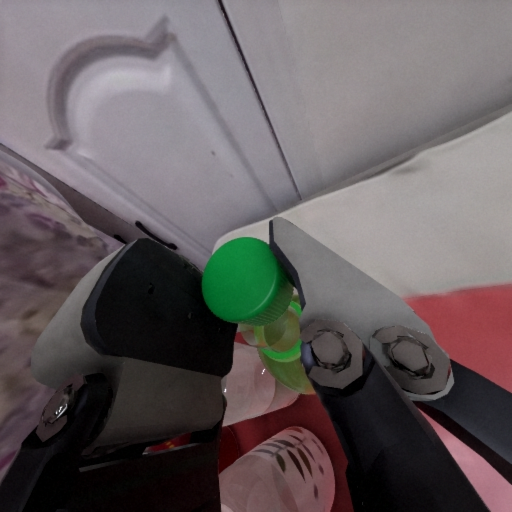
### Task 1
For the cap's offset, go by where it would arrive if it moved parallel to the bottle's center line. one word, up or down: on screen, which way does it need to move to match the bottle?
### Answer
down
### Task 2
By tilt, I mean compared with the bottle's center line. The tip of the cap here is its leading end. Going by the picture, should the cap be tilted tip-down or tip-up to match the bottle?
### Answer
tip-down
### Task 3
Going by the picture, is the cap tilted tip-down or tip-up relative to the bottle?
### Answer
tip-up
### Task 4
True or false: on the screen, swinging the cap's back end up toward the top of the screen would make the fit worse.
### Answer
False
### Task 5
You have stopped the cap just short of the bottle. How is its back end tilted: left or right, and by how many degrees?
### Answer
Right, 6°
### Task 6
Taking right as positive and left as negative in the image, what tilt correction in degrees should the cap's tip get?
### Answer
6°
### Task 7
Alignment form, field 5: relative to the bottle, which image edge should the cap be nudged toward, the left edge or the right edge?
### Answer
Left edge
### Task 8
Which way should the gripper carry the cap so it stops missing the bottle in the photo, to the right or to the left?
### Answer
It should carry it to the left.
